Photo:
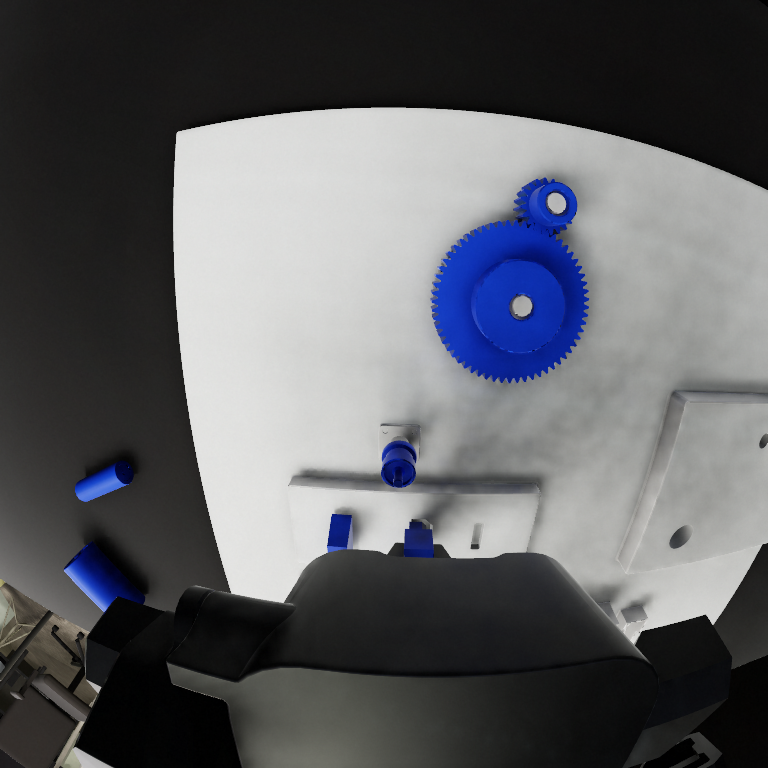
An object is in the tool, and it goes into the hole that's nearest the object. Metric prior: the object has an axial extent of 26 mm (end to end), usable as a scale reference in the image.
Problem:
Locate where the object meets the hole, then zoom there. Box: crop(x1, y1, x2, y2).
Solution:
crop(370, 480, 470, 580)
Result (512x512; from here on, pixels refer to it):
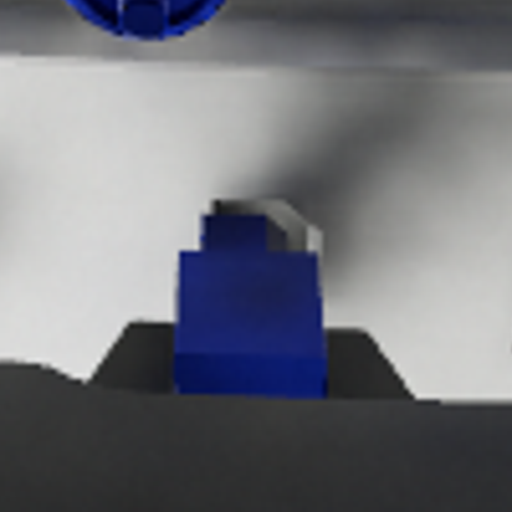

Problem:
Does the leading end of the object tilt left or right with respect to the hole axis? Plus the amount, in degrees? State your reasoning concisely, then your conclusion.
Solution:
Leading end at (241, 289)
10 mm back along its center line: (242, 349)
If it were straight, that would be at (242, 360)
The difference has a component of 0.3 px right
At about 11.43 px/mm, that's 0.3 / 11.43 = 0.0 mm
Its tail end leans asin(0.0 / 10) = 0° that way
Answer: 0 degrees

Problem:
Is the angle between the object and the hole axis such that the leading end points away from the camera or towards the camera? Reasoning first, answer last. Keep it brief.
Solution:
If it were straight, the object would be seen about 40° from end-on
It's seen about 32° from end-on
Its tail end leans 40 - 32 = 8° towards the camera, so its leading end points away from the camera
Answer: away

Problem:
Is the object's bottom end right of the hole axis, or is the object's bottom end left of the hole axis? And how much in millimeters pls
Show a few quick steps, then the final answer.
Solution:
Leading end at (241, 289), hole at (261, 280)
Gap along the axis ≈ 1.3 mm
Pushed straight in, it lands at (241, 280)
Its miss has a component of 20.8 px left
Scale that way ≈ 10.85 px/mm
Offset = 20.8 / 10.85 = 1.9 mm
Answer: left, 1.9 mm
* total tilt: 8 degrees
